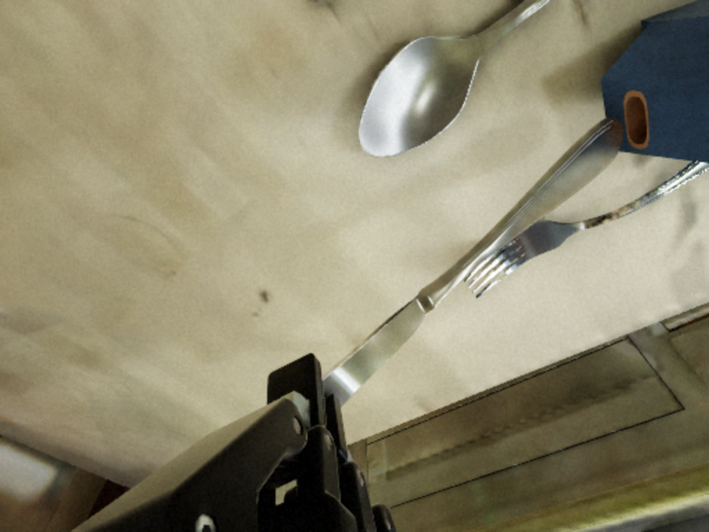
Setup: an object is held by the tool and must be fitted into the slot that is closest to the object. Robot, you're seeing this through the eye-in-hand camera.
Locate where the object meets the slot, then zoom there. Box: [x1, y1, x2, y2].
[470, 80, 680, 290]
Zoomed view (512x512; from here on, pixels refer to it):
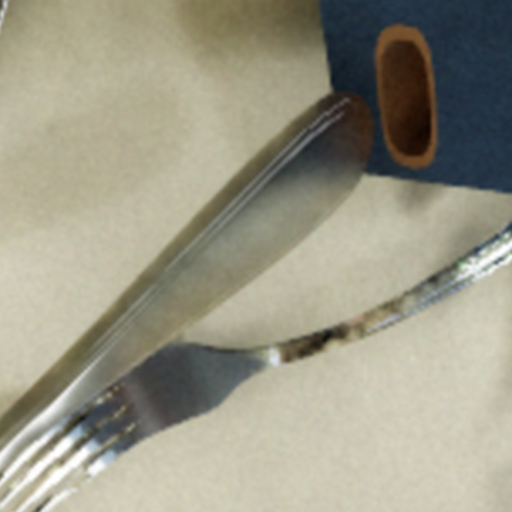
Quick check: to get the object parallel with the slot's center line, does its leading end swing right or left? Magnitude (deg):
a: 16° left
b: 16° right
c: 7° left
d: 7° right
c
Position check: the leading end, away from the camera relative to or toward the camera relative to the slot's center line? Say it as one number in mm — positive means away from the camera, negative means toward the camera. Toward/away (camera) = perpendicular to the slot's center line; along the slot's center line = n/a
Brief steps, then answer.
Leading end at [363, 123], slot at [406, 100]
Gap along the axis ≈ 4.0 mm
Pushed straight in, it lands at [376, 108]
Its miss has a component of 21.8 px away from the camera
Scale that way ≈ 4.55 px/mm
Offset = 21.8 / 4.55 = 4.8 mm
Final answer: 4.8
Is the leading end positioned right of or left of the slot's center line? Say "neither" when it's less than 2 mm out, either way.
Left
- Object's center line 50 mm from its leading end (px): [171, 296]
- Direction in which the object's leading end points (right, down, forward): [0.75, -0.65, 0.11]
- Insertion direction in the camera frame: [0.67, -0.73, 0.12]
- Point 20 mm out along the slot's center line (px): [339, 179]
